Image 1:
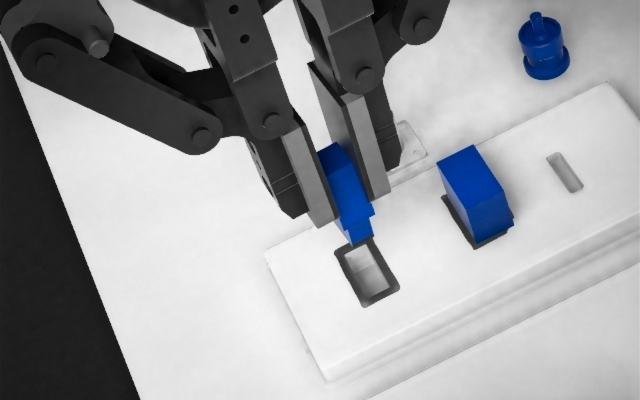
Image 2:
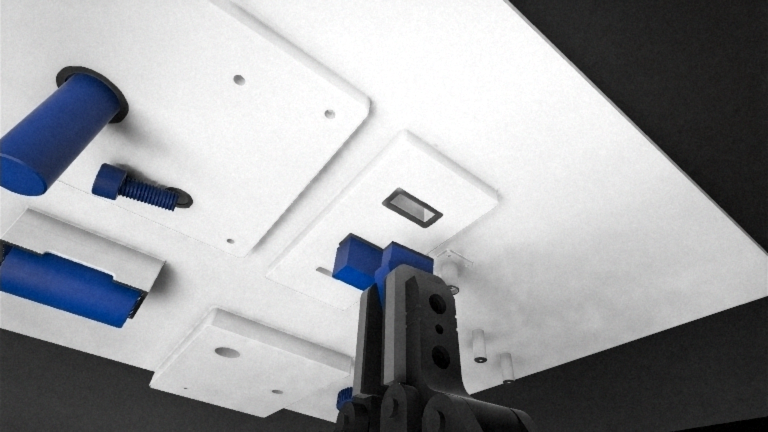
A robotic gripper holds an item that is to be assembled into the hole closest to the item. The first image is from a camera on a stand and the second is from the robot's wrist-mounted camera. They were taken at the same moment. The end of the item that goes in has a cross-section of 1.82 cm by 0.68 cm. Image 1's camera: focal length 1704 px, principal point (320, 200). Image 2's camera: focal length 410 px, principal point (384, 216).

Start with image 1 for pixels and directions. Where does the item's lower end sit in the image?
(348, 222)

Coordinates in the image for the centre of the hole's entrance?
(366, 269)

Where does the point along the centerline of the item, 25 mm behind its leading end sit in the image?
(330, 162)

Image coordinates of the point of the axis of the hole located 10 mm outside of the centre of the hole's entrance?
(357, 249)

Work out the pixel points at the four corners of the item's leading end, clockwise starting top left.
(323, 208), (344, 196), (374, 236), (353, 248)

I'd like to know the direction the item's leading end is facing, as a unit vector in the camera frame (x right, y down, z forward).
[0.20, 0.65, 0.73]

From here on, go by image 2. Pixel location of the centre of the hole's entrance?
(412, 209)

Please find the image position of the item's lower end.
(408, 253)

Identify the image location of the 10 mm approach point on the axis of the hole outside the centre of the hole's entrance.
(412, 227)

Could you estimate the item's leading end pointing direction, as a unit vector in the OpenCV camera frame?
[0.11, -0.77, 0.63]

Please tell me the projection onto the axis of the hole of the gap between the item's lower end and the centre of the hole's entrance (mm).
23.2 mm

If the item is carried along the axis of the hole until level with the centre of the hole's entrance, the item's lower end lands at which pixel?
(410, 209)

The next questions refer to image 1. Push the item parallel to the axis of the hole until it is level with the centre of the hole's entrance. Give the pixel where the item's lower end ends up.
(369, 271)

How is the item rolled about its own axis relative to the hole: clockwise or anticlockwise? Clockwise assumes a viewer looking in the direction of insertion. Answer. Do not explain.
anticlockwise

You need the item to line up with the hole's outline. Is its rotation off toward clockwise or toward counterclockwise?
It's off toward counterclockwise.

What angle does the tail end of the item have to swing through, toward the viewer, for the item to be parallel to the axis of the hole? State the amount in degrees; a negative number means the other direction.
0.3

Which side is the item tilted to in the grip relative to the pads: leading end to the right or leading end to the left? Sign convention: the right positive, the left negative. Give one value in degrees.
-0.8

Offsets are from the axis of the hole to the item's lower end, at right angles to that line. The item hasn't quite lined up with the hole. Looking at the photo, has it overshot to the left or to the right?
It has overshot to the right.

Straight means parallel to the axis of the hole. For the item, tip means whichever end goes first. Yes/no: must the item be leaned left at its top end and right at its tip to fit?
yes

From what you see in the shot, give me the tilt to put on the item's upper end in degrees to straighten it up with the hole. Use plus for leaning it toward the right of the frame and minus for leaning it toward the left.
-4.1°

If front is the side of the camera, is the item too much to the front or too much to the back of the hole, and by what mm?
Too much to the front, 0.9 mm.

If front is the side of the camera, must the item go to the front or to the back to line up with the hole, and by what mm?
To the back, 0.9 mm.

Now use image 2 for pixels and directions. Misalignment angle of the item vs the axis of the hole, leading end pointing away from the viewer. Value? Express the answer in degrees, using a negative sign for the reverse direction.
-3.2

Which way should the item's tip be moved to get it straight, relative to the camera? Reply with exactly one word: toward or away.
away

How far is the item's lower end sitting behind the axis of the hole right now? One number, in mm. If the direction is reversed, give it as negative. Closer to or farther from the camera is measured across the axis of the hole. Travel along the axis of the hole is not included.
-0.1

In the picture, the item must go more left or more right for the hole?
More right

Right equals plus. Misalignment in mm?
-1.1 mm
